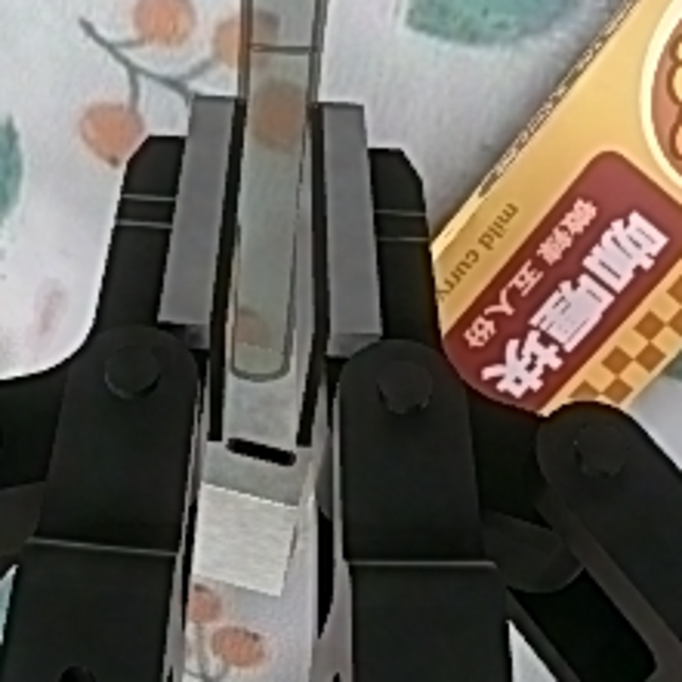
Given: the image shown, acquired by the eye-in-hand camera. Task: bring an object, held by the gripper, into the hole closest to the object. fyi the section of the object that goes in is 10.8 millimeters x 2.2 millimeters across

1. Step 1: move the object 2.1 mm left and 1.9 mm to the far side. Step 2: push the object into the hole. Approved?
Not yet. That move goes the wrong way. Turn the object 13° clockwise, as seen from its rear end. Shift the object 2.1 mm right and 1.9 mm to the far side. Then push it straight in.
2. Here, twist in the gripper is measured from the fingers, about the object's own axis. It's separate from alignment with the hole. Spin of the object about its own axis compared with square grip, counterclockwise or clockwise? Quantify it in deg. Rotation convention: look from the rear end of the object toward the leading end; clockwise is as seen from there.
0°
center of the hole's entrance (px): [261, 451]
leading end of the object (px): [257, 379]
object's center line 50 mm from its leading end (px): [271, 180]
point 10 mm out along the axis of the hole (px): [264, 427]
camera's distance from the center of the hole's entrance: 19.4 cm
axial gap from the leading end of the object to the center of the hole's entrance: 29.3 mm
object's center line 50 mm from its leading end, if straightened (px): [274, 174]
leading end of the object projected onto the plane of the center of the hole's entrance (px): [249, 459]
